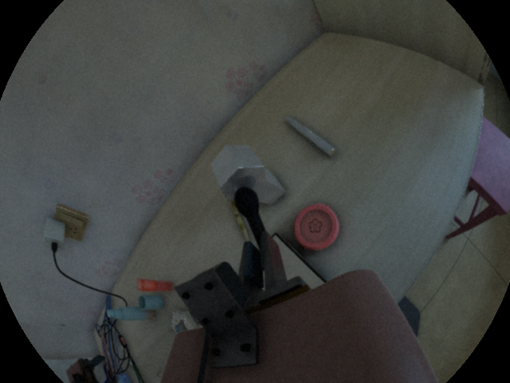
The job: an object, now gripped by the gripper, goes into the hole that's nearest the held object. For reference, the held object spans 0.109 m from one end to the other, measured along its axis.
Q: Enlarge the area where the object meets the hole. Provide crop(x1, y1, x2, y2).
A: crop(190, 150, 290, 250)
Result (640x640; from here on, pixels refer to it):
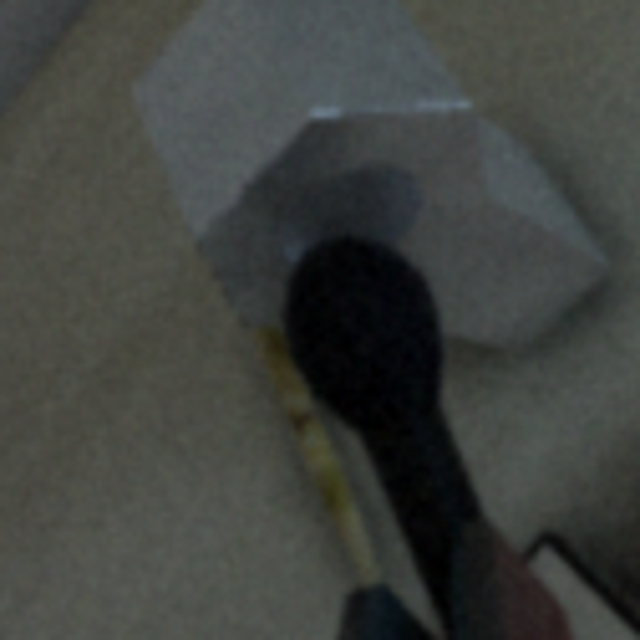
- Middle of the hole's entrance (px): (354, 223)
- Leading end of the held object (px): (330, 249)
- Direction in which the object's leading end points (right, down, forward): [-0.35, -0.78, 0.52]
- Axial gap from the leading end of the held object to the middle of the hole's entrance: 2.7 mm
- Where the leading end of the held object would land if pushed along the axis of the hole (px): (324, 238)
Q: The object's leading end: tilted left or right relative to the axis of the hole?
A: Right
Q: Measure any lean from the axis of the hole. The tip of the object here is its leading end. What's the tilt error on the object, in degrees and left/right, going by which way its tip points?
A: 5° right
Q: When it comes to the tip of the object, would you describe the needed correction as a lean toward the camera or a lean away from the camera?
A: Away
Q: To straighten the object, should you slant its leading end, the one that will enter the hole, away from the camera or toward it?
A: away
